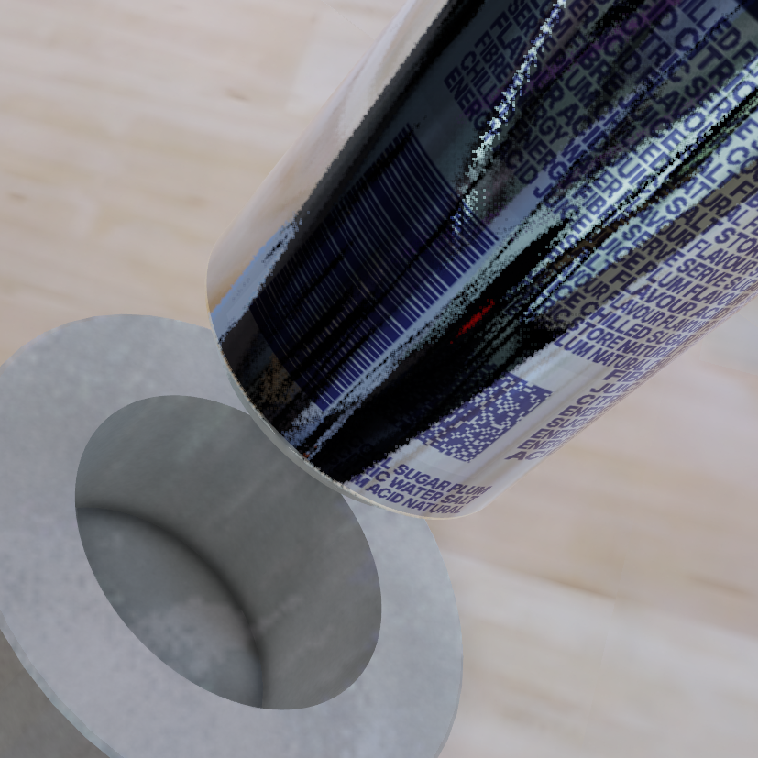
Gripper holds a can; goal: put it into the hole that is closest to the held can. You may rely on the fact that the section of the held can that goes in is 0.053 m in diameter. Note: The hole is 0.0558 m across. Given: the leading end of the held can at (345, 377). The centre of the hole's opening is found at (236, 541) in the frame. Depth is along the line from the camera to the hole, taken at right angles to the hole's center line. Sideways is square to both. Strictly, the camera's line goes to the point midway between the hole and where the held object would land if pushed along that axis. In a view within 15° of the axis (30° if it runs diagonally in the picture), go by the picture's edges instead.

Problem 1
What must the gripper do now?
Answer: Shift the can 6 mm toward the bottom of the picture and 6 mm toward the viewer. Then push it straight in.
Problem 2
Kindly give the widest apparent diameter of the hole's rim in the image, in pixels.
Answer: 361 px
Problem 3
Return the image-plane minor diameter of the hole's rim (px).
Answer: 248 px
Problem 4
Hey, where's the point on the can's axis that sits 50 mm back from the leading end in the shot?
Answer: (595, 129)
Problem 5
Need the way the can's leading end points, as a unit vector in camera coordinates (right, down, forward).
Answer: [-0.51, 0.54, 0.66]
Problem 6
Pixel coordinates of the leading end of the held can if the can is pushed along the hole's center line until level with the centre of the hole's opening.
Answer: (227, 495)
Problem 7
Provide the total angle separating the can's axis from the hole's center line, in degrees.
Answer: 0.9 degrees
